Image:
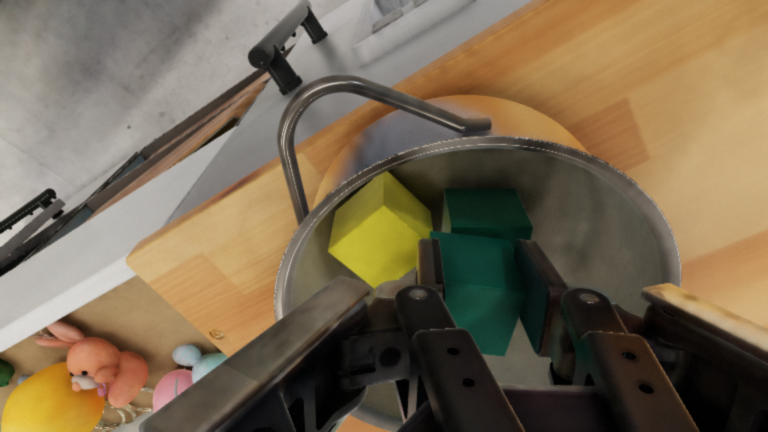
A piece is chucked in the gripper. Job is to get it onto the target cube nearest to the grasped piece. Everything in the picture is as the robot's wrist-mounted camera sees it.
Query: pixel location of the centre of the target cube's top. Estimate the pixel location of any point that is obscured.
(488, 259)
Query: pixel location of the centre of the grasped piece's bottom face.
(461, 266)
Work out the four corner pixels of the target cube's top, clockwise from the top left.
(451, 226), (534, 226), (522, 289), (446, 289)
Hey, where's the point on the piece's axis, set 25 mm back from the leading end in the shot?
(470, 312)
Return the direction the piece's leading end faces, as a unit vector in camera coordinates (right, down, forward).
[0.02, -0.52, 0.85]
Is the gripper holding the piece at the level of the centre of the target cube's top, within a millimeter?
yes
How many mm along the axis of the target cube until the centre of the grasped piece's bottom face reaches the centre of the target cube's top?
1 mm
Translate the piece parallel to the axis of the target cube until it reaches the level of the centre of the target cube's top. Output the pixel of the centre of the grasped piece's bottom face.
(461, 265)
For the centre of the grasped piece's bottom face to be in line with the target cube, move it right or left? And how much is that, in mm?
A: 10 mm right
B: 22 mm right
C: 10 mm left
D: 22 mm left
A
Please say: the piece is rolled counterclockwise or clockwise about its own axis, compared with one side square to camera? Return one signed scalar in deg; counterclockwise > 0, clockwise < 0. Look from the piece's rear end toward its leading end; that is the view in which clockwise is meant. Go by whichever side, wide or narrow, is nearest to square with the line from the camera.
-20
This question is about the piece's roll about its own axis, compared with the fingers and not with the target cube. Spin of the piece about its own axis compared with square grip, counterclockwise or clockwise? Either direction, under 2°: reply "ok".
clockwise
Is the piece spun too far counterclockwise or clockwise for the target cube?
Clockwise
